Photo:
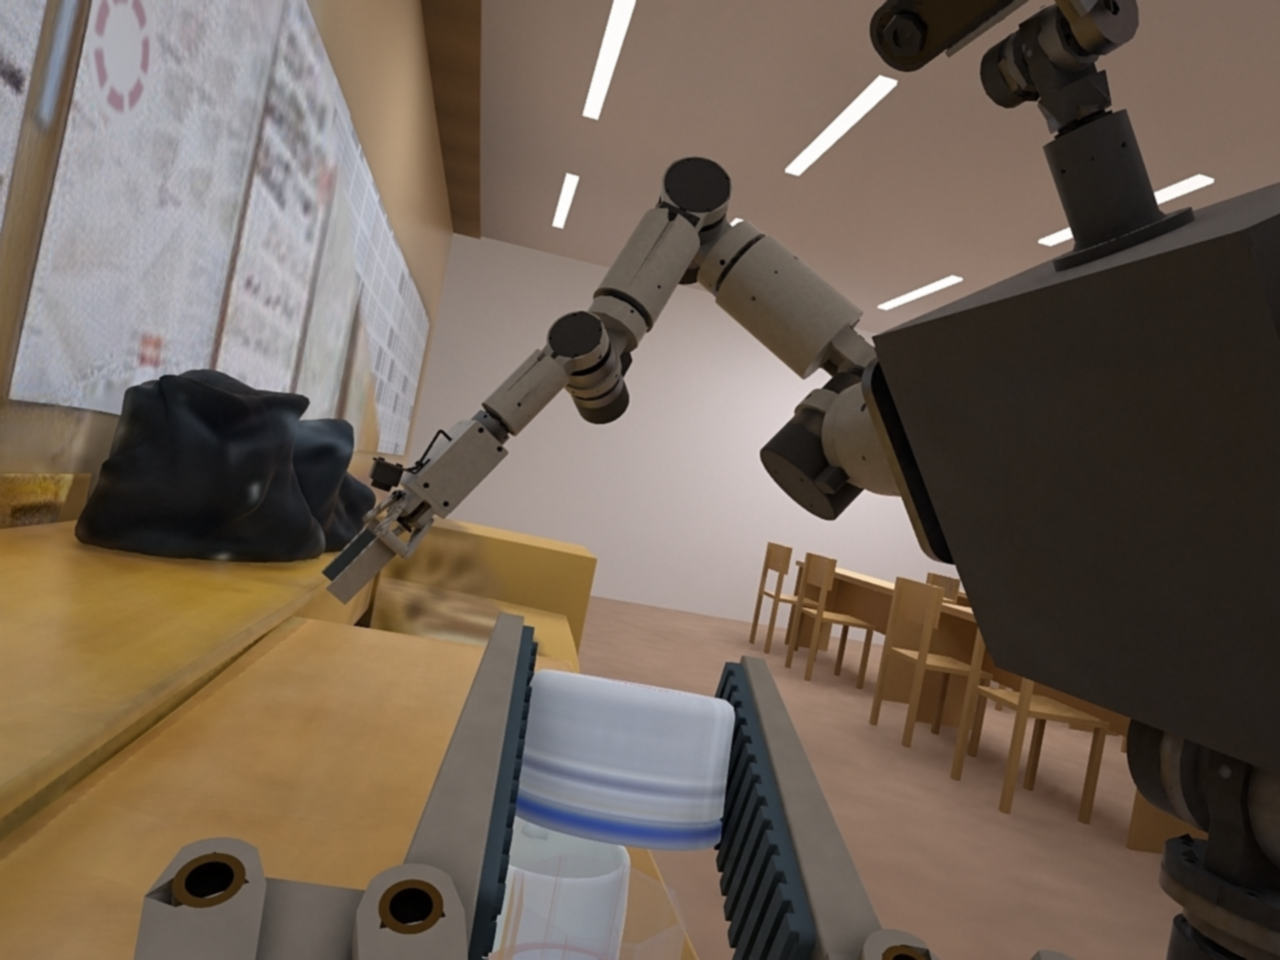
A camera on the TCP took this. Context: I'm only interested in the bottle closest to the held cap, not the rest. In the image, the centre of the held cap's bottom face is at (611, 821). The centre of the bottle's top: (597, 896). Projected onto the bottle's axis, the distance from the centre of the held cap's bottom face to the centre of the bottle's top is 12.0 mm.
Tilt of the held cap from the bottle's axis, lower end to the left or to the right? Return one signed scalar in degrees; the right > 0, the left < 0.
2
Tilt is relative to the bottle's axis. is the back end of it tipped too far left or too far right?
left
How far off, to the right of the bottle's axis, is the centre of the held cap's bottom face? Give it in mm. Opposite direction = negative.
0
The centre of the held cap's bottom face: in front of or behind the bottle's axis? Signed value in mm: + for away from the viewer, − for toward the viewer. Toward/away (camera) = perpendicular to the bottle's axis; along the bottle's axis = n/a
0
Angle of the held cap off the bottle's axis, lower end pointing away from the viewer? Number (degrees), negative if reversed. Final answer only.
-12
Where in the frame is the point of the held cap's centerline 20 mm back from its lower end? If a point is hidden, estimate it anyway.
(633, 690)
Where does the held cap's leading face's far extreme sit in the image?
(615, 803)
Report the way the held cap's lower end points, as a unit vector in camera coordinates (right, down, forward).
[-0.16, 0.96, -0.22]
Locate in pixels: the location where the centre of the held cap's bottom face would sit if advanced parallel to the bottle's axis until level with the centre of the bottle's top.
(597, 897)
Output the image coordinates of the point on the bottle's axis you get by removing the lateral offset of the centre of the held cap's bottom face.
(612, 820)
